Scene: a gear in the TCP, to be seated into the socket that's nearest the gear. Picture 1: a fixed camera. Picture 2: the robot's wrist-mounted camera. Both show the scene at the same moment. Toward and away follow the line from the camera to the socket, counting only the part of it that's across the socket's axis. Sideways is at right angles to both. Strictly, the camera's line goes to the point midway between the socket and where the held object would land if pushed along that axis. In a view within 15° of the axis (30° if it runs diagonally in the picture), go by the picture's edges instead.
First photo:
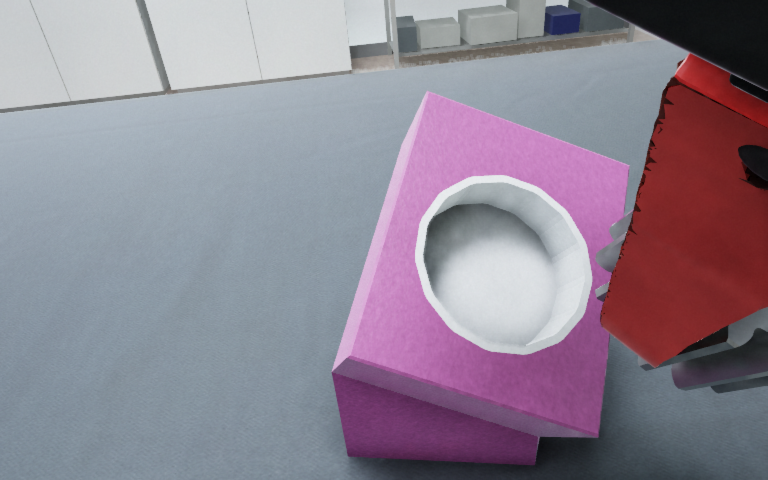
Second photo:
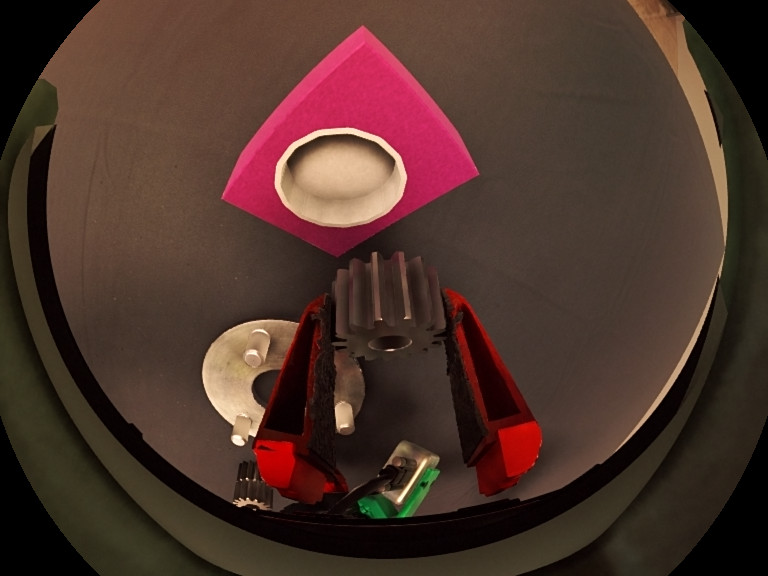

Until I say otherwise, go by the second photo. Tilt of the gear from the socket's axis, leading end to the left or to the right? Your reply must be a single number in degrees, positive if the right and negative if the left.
1
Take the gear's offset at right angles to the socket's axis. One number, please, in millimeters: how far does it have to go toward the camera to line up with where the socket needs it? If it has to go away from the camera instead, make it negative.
+27.6 mm
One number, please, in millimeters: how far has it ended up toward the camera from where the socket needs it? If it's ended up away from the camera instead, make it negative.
-27.6 mm
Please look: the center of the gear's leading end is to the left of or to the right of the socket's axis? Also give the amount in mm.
15.8 mm right
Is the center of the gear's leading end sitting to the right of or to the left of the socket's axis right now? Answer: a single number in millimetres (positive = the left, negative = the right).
-15.8
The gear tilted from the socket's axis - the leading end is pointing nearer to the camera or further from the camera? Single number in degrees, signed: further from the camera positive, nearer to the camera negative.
4
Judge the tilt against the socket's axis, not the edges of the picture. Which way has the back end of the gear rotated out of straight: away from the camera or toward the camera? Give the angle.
Toward the camera, 4°
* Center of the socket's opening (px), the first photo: [506, 259]
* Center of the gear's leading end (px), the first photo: [684, 294]
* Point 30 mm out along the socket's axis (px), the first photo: [562, 218]
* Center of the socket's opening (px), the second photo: [340, 184]
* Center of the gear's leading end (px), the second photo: [385, 283]
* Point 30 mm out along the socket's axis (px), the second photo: [338, 248]
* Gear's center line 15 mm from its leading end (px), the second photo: [388, 317]
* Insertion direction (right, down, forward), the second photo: [-0.08, -0.88, 0.47]
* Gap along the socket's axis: 28.4 mm
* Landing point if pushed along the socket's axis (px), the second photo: [380, 229]
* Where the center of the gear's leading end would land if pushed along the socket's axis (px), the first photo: [608, 319]
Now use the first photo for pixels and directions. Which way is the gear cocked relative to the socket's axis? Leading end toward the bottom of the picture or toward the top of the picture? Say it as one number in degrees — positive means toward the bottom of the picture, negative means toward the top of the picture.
4
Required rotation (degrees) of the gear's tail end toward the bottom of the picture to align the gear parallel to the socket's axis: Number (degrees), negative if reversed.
4
